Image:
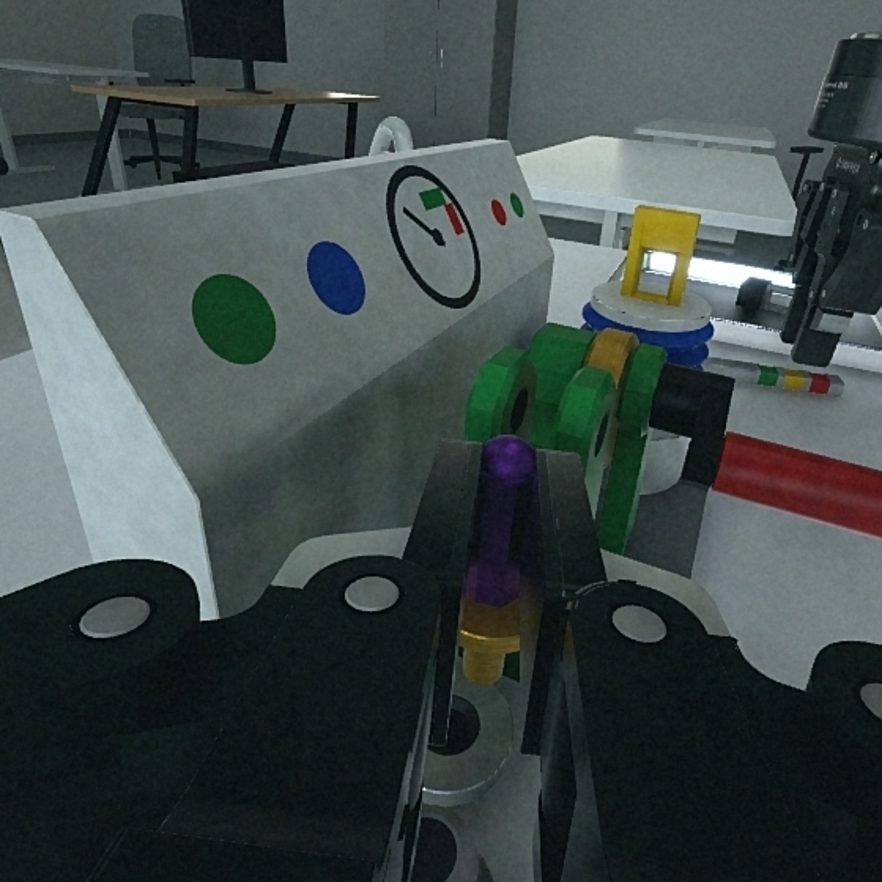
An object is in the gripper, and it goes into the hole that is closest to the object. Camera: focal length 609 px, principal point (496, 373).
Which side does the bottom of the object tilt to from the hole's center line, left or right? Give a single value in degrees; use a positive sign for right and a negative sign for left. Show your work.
Bottom at (481, 675)
50 mm back along its center line: (504, 484)
If it were straight, that would be at (501, 469)
The difference has a component of 3.7 px right
At about 6.21 px/mm, that's 3.7 / 6.21 = 0.6 mm
Its top leans asin(0.6 / 50) = 1° that way, so its bottom points left
=> -1
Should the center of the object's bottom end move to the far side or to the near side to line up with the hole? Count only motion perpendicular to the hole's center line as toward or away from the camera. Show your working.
Bottom at (481, 675), hole at (448, 723)
Gap along the axis ≈ 7.9 mm
Pushed straight in, it lands at (479, 701)
Its miss has a component of 24.5 px to the far side
Scale that way ≈ 4.67 px/mm
Offset = 24.5 / 4.67 = 5.2 mm
=> near side
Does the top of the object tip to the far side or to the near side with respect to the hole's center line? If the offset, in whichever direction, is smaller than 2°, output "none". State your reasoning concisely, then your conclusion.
If it were straight, the object would be seen about 37° from end-on
It's seen about 33° from end-on
Its top leans 37 - 33 = 4° to the near side, so its bottom points to the far side
=> near side
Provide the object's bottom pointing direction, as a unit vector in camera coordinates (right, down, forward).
[-0.08, 0.86, 0.51]
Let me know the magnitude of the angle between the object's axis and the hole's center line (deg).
4
